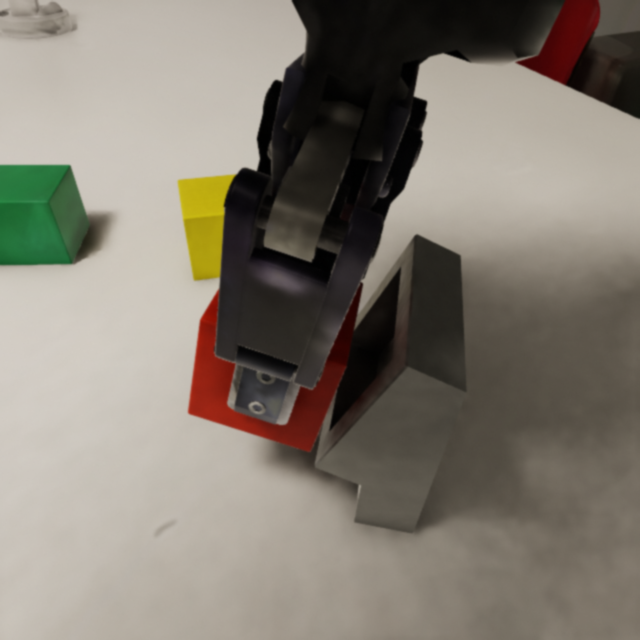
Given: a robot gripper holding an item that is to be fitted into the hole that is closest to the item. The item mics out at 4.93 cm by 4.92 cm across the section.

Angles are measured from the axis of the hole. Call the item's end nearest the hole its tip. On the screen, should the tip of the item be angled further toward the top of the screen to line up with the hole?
No

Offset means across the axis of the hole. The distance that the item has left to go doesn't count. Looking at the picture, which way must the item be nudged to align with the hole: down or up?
Up

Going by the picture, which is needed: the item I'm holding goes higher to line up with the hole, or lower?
higher

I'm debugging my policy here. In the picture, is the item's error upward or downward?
Downward

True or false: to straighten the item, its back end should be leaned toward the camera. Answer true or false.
true

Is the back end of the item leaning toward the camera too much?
No

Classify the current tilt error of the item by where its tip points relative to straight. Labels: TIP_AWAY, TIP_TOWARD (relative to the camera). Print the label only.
TIP_TOWARD
